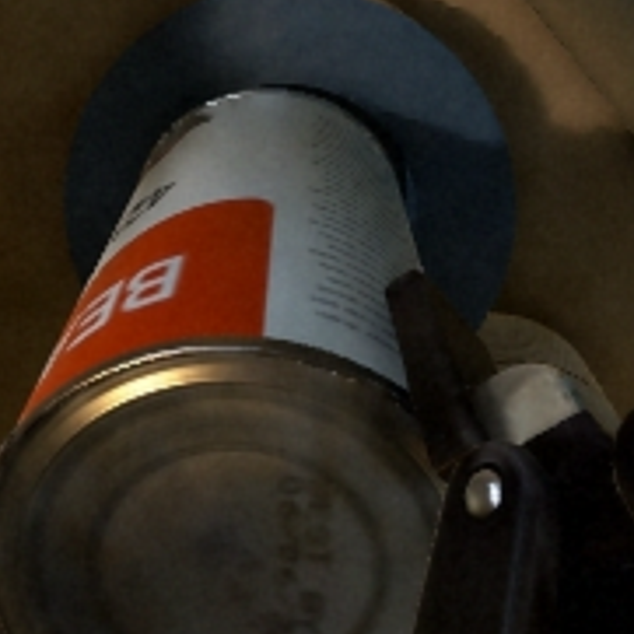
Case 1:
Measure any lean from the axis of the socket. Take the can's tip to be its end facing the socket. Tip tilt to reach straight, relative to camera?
6° away from the camera.
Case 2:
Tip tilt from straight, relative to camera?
6° toward the camera.
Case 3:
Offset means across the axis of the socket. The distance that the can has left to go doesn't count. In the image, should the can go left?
No
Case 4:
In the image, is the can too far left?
Yes
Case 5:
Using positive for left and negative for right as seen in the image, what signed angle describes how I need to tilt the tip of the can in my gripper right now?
-3°
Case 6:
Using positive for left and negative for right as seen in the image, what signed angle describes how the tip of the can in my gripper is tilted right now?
3°
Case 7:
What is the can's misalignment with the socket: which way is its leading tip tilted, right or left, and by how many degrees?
Left, 3 degrees
